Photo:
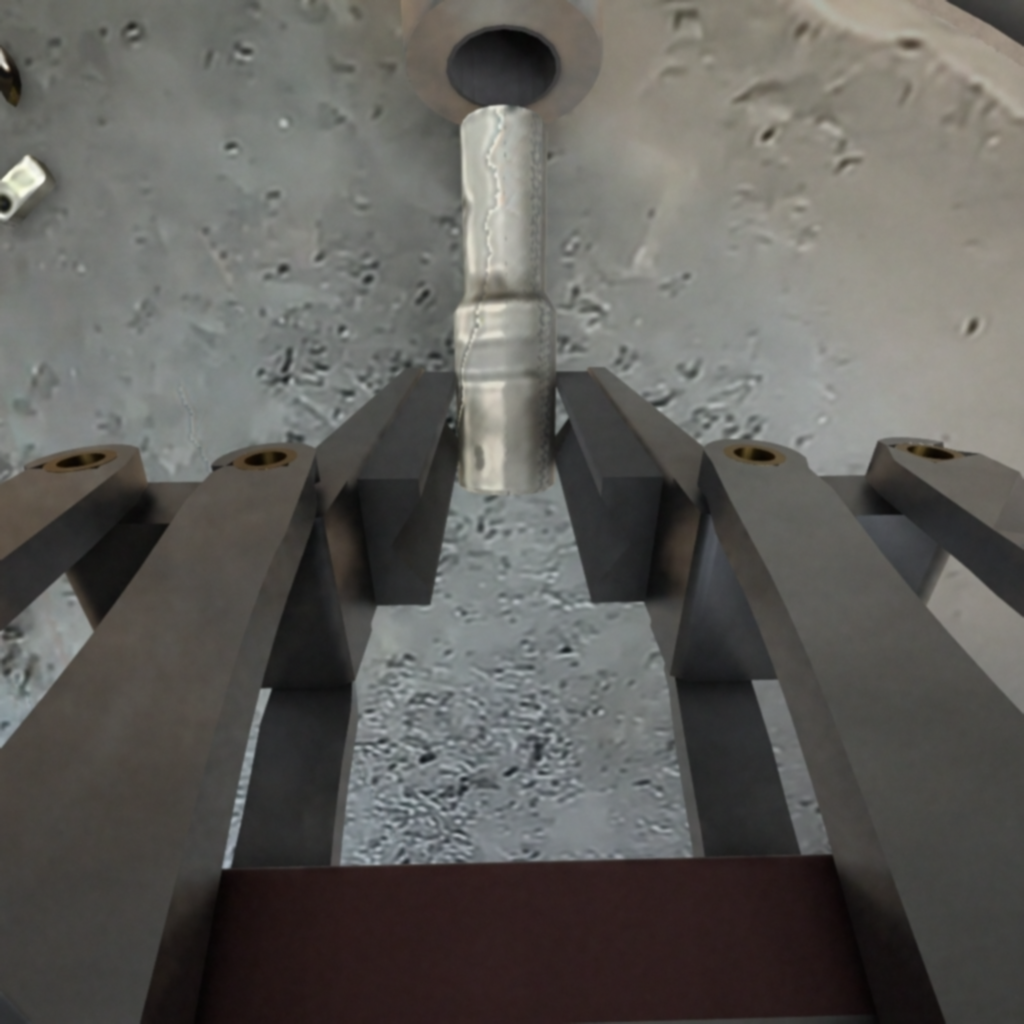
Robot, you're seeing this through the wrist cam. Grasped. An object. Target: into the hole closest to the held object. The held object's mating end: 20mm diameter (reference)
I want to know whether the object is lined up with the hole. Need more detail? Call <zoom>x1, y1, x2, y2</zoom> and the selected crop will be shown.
<zoom>150, 10, 750, 610</zoom>
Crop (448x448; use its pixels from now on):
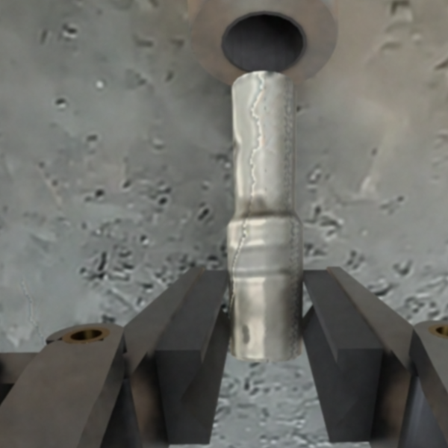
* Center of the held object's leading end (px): (264, 87)
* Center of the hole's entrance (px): (264, 46)
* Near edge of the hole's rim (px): (263, 13)
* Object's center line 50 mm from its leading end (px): (266, 275)
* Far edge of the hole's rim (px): (264, 72)
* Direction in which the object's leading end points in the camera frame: [-0.01, -0.97, -0.24]
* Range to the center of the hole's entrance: 13.3 cm
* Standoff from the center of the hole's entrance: 8.7 mm
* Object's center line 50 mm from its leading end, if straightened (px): (268, 273)
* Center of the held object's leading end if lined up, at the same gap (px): (265, 82)
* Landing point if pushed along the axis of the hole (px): (263, 52)
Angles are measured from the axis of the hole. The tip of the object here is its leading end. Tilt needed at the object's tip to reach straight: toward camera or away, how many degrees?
Away, 7°
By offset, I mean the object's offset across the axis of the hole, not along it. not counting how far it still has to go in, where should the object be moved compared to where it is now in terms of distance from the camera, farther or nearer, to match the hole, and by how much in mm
nearer, 2.3 mm
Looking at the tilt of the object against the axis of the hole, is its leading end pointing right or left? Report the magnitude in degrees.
Right, 1 degree
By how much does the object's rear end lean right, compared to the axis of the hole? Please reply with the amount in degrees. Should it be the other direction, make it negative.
-1
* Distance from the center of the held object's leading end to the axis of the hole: 2.3 mm
